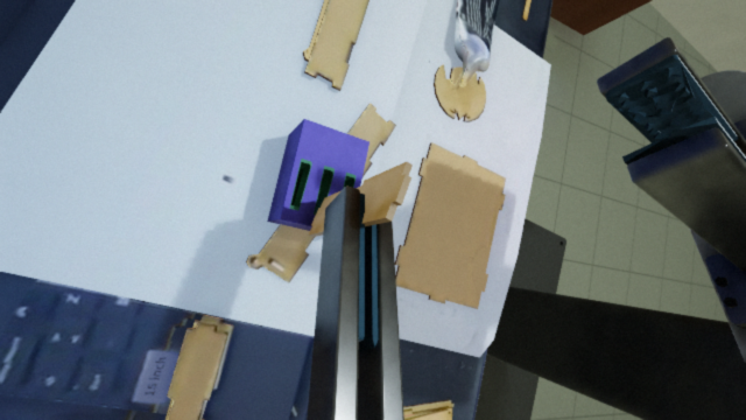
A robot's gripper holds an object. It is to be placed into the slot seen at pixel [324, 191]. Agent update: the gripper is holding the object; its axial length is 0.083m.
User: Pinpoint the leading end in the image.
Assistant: (317, 217)

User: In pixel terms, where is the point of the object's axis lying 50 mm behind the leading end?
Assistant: (358, 204)

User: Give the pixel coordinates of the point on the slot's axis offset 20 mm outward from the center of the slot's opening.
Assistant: (337, 187)

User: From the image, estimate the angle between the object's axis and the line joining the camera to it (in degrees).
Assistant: 20°

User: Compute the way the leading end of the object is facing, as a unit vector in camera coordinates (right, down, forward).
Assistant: [-0.46, 0.13, 0.88]

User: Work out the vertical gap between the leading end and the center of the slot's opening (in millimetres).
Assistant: 2.7 mm

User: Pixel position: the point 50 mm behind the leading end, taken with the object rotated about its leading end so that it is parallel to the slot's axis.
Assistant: (354, 213)

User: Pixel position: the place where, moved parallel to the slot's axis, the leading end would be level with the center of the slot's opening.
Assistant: (315, 218)

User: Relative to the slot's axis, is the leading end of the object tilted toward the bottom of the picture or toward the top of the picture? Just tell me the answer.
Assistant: down

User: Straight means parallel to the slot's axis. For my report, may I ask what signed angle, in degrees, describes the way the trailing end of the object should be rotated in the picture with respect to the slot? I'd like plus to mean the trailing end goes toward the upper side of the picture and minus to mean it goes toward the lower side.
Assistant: -3°

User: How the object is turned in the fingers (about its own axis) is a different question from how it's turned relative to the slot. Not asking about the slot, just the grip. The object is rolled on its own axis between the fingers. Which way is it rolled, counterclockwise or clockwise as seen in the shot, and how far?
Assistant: Clockwise, 13°

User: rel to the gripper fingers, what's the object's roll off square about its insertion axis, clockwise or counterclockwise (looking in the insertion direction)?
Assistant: clockwise

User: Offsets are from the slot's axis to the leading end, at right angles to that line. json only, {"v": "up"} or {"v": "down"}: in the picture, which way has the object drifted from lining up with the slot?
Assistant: {"v": "down"}

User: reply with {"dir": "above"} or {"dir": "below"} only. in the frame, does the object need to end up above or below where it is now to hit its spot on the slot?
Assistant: {"dir": "above"}

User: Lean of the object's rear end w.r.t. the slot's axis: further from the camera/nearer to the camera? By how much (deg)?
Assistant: further, 3°

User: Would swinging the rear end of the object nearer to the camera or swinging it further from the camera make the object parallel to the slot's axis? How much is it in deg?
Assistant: nearer, 3°

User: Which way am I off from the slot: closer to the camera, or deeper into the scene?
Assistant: Closer to the camera.

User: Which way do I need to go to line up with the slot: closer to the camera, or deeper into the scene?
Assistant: Deeper into the scene.
